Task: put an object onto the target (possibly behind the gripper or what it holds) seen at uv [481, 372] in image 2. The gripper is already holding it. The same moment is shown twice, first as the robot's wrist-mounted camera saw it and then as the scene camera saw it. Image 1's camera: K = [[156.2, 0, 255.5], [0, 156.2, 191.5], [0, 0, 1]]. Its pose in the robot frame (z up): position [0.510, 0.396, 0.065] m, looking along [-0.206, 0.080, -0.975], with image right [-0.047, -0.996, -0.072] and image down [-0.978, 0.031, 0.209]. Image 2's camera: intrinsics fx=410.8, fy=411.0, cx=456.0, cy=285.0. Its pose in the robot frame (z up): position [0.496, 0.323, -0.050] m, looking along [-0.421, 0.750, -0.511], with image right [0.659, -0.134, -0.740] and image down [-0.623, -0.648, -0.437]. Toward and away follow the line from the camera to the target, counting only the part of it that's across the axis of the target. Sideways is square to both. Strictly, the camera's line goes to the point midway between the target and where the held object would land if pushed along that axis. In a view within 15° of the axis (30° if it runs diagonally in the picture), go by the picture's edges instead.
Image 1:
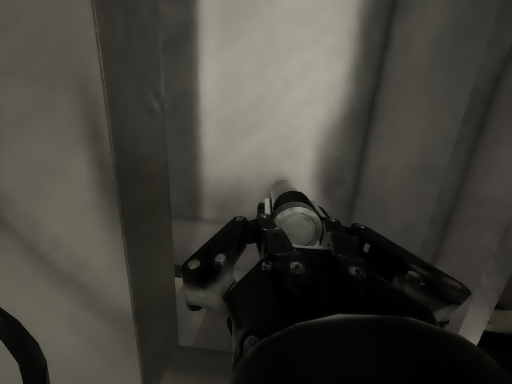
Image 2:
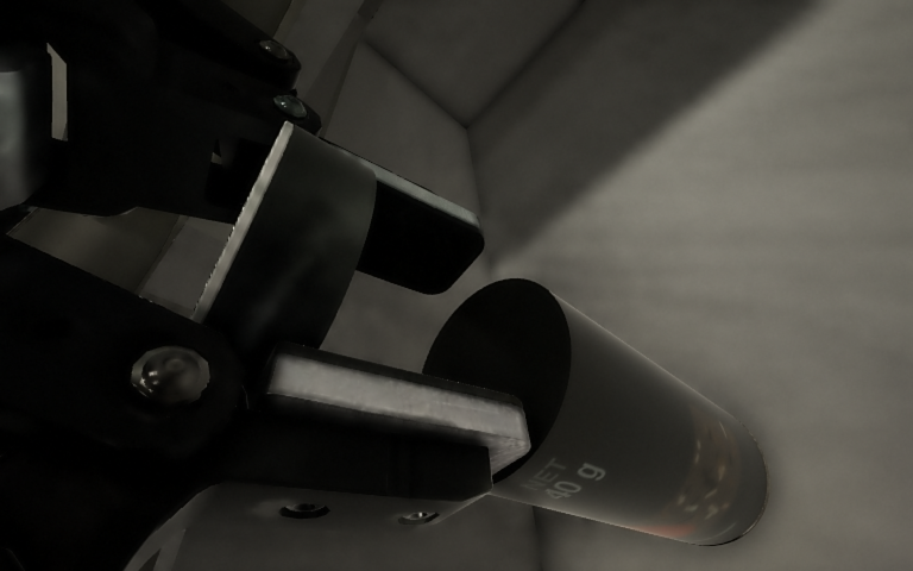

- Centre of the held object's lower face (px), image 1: (293, 223)
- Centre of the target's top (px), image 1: (292, 208)
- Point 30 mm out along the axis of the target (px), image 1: (297, 219)
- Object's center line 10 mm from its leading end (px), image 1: (295, 229)
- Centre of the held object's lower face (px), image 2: (310, 283)
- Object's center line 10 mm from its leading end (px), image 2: (244, 257)
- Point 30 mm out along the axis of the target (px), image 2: (342, 307)
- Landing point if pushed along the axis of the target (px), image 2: (471, 360)
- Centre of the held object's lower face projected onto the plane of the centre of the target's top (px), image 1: (288, 210)

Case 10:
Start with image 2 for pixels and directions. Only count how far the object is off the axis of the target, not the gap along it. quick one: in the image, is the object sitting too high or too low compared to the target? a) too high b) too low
a

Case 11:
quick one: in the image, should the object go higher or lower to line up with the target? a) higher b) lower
b

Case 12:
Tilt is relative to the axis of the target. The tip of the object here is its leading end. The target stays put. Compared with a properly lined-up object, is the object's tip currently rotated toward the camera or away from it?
The tip is rotated 2° toward the camera.

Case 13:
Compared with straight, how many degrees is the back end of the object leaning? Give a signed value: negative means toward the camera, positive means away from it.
+2°

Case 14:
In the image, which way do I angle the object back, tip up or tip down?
Tip down

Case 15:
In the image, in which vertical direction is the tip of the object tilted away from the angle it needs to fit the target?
Up

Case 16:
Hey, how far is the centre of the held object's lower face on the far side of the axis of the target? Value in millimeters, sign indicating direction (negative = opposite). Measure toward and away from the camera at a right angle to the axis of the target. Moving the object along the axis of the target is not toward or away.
4.2

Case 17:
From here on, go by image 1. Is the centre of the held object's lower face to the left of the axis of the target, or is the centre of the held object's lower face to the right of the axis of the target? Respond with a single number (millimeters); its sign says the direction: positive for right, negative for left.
-4.4
